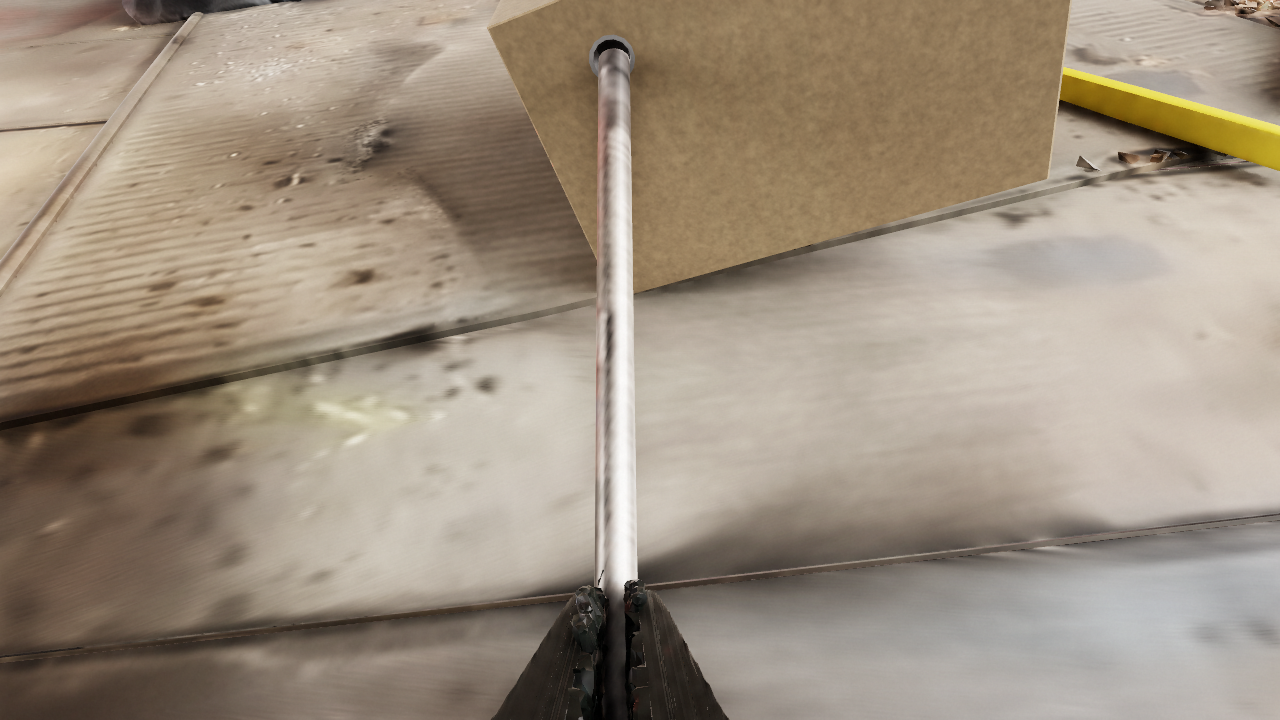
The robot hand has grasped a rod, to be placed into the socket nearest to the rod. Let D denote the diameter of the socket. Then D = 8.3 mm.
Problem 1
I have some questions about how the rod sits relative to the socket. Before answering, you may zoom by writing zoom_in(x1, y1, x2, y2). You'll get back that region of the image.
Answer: zoom_in(540, 0, 730, 190)
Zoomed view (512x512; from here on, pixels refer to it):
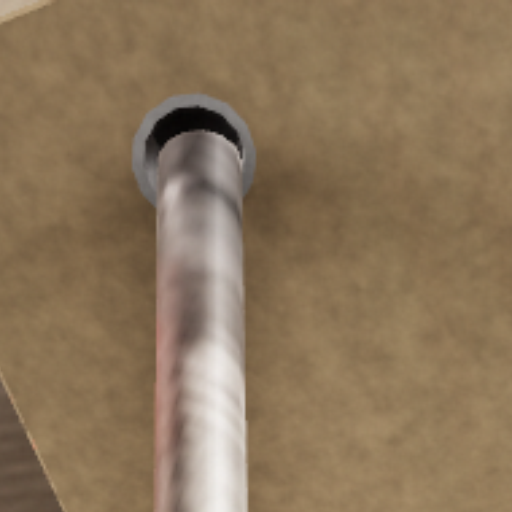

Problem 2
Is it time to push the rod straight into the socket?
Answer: Not yet. Swing the rod's rear end 2 deg to the left and 25 deg toward the viewer, pivoting on its leading end. Then slide it straight in.
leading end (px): (199, 164)
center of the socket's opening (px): (193, 160)
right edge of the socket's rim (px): (244, 164)
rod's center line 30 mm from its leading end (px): (200, 475)
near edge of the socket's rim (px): (196, 105)
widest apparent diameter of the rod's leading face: 83 px
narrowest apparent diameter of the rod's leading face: 67 px
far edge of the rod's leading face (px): (197, 197)
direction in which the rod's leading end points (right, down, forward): [-0.02, -0.93, 0.35]
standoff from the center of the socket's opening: 2.3 mm
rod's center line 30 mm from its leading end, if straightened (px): (191, 324)
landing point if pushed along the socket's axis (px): (200, 154)
